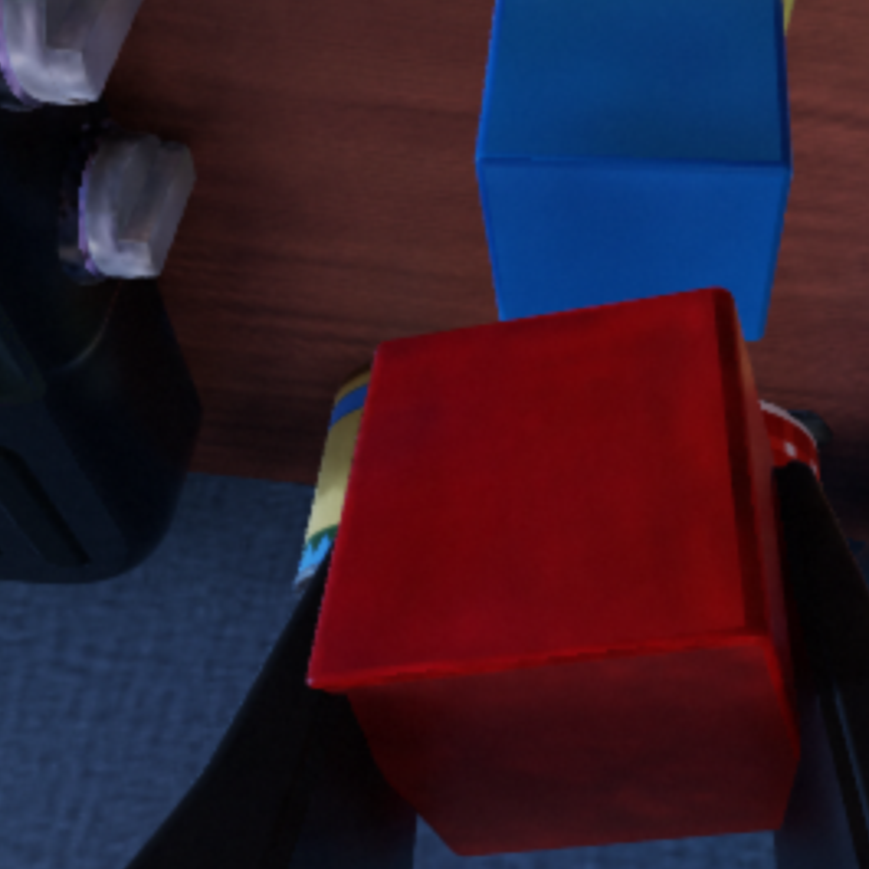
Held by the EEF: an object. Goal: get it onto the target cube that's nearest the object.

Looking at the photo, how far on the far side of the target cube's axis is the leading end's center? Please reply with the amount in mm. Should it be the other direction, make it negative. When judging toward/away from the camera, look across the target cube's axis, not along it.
-3
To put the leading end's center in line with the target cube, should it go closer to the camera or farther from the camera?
farther
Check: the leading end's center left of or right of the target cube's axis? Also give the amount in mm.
3 mm left
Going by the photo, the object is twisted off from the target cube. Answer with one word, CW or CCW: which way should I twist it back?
CW
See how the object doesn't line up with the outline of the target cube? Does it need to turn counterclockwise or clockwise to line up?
clockwise
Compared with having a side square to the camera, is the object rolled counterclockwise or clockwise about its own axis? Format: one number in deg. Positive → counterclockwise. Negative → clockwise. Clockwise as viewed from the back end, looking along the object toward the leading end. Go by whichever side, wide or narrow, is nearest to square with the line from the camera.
16
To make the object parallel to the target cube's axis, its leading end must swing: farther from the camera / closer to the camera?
closer
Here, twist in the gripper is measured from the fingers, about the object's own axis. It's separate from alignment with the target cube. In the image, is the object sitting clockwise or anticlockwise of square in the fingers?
anticlockwise
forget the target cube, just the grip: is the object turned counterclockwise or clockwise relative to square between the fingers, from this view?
counterclockwise
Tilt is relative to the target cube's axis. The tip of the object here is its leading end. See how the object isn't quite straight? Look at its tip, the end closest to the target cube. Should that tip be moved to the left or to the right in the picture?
Right
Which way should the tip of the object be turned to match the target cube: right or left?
Right
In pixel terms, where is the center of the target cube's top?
[632, 261]
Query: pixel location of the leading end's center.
[593, 427]
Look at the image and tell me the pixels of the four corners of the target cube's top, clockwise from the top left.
[468, 157], [797, 168], [764, 345], [499, 336]
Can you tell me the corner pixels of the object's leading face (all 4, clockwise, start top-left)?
[369, 338], [733, 278], [785, 504], [487, 543]
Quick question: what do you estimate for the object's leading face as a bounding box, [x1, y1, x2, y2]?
[369, 278, 785, 543]
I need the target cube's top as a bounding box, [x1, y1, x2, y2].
[468, 157, 797, 345]
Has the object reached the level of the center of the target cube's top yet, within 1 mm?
no
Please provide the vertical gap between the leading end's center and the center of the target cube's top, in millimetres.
21
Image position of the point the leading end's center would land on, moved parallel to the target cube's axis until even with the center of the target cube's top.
[606, 240]
